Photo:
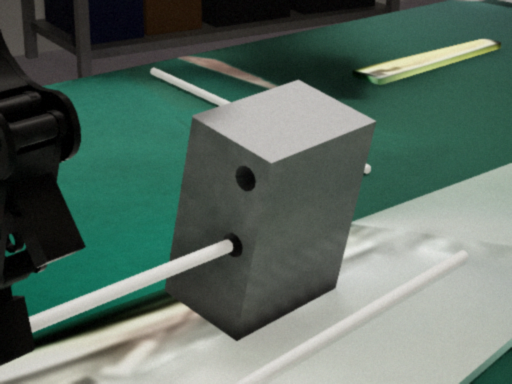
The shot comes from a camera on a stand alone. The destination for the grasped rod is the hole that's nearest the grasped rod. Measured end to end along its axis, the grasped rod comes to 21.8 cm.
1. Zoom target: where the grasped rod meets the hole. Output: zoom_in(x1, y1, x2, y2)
zoom_in(170, 200, 270, 300)
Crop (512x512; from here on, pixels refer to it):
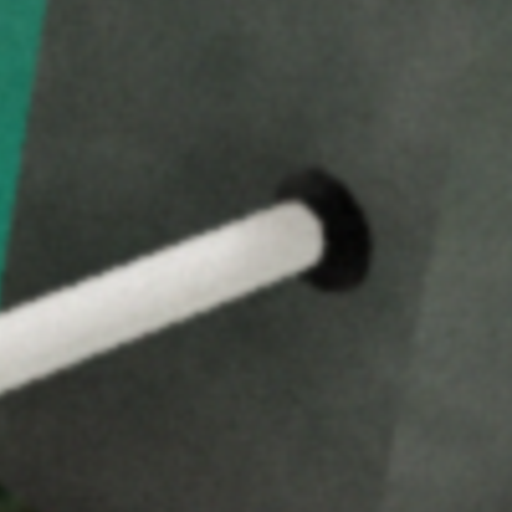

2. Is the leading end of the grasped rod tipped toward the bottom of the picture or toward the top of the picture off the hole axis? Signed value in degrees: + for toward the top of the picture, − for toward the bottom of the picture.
-2

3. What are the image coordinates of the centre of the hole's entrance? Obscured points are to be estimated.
[321, 230]

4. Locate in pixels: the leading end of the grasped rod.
[303, 232]

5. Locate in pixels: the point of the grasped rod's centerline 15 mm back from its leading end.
[159, 290]

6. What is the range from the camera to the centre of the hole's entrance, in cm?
43.9 cm

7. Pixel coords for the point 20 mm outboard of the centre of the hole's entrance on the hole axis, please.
[120, 322]

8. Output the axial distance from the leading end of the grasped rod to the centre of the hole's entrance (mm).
1.6

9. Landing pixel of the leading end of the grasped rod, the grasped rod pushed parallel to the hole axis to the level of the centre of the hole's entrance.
[319, 225]

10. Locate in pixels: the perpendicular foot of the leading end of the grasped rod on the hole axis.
[305, 238]
